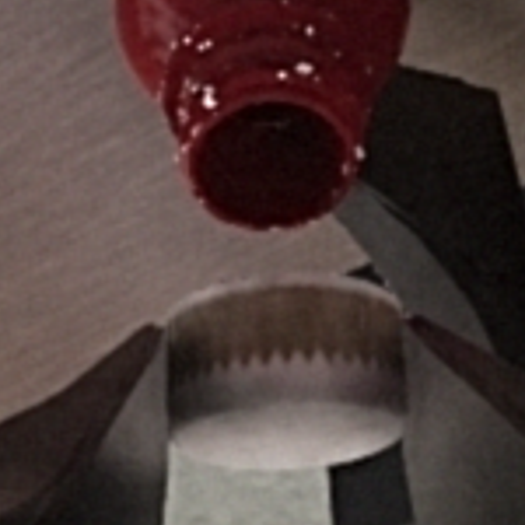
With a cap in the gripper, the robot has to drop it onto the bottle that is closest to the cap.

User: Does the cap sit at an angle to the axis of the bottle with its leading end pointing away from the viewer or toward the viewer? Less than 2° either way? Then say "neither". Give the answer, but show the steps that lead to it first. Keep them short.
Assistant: If it were straight, the cap would be seen about 43° from end-on
It's seen about 67° from end-on
Its rear end leans 67 - 43 = 24° away from the viewer, so its leading end points toward the viewer
Answer: Toward
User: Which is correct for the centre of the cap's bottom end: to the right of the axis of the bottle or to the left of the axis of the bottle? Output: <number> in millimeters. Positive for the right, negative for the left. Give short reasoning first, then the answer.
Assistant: Leading end at (282, 323), bottle at (272, 166)
Gap along the axis ≈ 27.3 mm
Pushed straight on, it lands at (275, 195)
Its miss has a component of 1.5 px to the right
Scale that way ≈ 6.99 px/mm
Offset = 1.5 / 6.99 = 0.2 mm
Answer: 0.2
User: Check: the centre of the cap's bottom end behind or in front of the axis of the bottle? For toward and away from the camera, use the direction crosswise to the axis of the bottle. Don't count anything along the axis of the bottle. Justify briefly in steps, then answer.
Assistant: Leading end at (282, 323), bottle at (272, 166)
Gap along the axis ≈ 27.3 mm
Pushed straight on, it lands at (275, 195)
Its miss has a component of 29.5 px away from the viewer
Scale that way ≈ 5.71 px/mm
Offset = 29.5 / 5.71 = 5.2 mm
Answer: Behind
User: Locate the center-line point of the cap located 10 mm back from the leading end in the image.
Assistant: (287, 398)
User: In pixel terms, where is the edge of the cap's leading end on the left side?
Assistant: (162, 330)
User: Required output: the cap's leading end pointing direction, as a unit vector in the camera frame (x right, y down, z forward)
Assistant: [-0.03, -0.83, 0.56]
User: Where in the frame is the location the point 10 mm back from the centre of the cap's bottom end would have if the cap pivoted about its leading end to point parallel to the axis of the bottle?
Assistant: (285, 380)
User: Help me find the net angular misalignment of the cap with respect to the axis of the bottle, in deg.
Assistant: 24
